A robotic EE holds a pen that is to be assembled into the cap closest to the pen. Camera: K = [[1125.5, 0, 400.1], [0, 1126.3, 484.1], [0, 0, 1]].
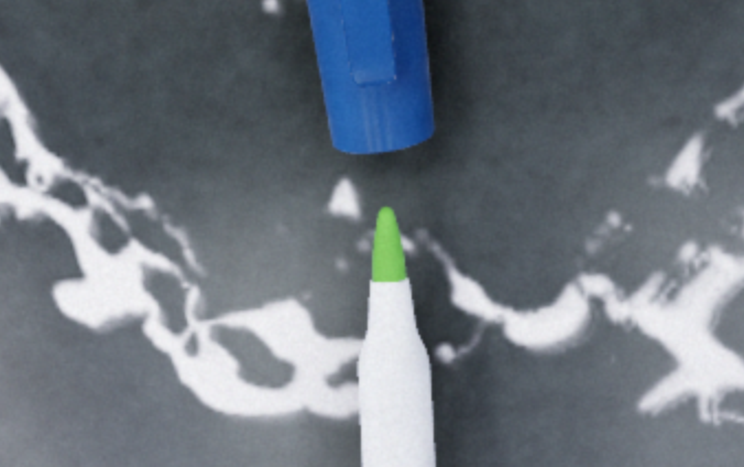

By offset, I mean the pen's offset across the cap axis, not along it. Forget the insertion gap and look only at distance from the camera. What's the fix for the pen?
Move it away from the camera.

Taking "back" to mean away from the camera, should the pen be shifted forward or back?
back

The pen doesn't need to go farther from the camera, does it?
Yes, it does.

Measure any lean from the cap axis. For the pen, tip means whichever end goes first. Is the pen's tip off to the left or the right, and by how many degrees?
The right, 5°

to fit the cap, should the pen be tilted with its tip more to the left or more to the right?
left

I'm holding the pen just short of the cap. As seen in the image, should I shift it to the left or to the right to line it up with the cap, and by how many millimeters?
To the right, 0.7 mm

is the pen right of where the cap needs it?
no

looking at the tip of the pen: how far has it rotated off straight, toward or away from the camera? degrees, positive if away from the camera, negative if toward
+10°

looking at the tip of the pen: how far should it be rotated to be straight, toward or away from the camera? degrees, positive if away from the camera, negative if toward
-10°
